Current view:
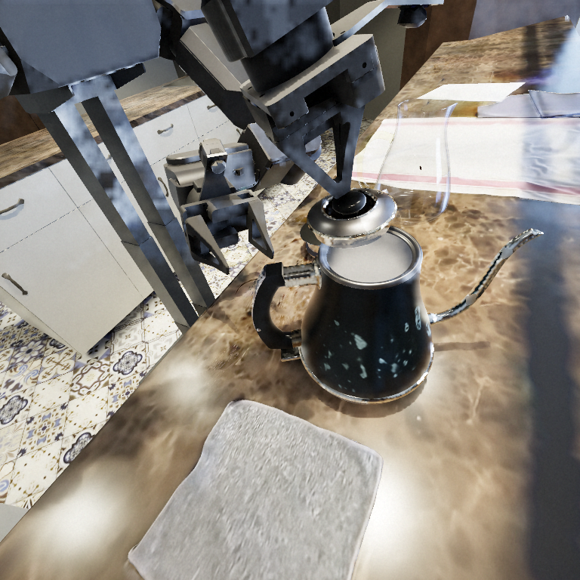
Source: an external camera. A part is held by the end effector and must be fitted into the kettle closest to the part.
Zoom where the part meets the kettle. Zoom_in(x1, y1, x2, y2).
zoom_in(250, 100, 440, 290)
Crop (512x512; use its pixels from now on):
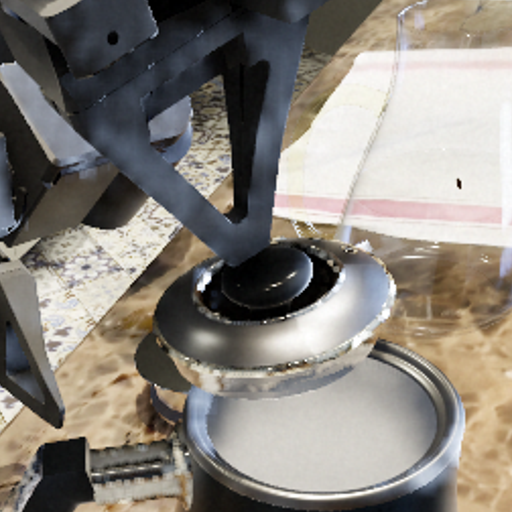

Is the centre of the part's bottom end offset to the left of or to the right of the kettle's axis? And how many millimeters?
Left, 16 mm

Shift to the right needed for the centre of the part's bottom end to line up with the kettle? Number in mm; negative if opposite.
16

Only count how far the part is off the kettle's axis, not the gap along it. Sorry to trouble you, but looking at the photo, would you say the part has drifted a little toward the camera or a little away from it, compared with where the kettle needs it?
away

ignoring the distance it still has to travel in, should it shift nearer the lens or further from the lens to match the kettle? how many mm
nearer the lens, 21 mm

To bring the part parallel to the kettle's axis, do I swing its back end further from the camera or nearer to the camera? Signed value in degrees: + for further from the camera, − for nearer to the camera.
1

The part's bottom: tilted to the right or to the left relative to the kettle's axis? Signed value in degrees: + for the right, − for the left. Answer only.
6

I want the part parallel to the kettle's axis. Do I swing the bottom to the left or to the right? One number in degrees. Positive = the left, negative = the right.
6

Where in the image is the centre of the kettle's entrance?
[318, 404]

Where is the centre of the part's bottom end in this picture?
[272, 336]

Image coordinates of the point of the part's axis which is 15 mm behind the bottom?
[268, 299]

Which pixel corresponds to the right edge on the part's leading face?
[379, 326]

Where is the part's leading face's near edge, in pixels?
[268, 401]

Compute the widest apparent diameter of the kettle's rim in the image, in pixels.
260 px

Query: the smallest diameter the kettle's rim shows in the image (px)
158 px

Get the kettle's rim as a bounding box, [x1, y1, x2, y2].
[193, 333, 453, 492]

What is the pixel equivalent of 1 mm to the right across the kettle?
3.1

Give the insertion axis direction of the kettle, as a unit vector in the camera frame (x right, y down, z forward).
[0.14, 0.70, 0.70]

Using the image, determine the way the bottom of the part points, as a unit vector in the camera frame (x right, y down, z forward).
[0.24, 0.68, 0.69]

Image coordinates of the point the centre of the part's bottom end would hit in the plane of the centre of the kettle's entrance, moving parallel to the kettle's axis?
[272, 367]

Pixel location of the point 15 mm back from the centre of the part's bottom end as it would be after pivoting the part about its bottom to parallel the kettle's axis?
[273, 298]
